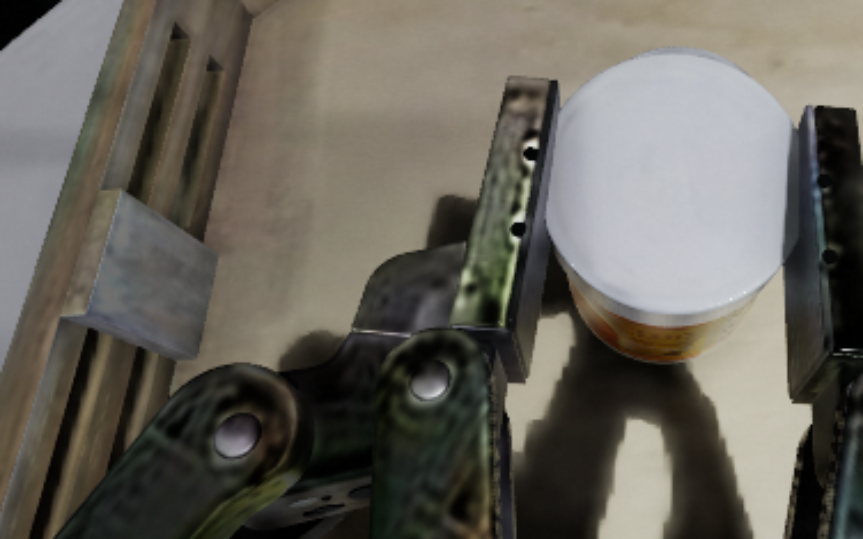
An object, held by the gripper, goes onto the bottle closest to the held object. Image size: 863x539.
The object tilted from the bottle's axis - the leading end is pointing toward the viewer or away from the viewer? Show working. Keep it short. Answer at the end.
Leading end at [670, 197]
10 mm back along its center line: [674, 177]
If it were straight, that would be at [674, 170]
The difference has a component of 6.5 px toward the viewer
At about 6.23 px/mm, that's 6.5 / 6.23 = 1.0 mm
Its tail end leans asin(1.0 / 10) = 6° that way, so its leading end points away from the viewer
Final answer: away
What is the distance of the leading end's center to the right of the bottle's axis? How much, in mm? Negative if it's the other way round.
-0.3
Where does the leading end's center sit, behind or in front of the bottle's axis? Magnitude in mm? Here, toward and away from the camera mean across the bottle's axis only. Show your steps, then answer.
Leading end at [670, 197], bottle at [682, 119]
Gap along the axis ≈ 16.2 mm
Pushed straight on, it lands at [666, 232]
Its miss has a component of 113.9 px toward the viewer
Scale that way ≈ 4.94 px/mm
Offset = 113.9 / 4.94 = 23.1 mm
Final answer: 23.1 mm in front
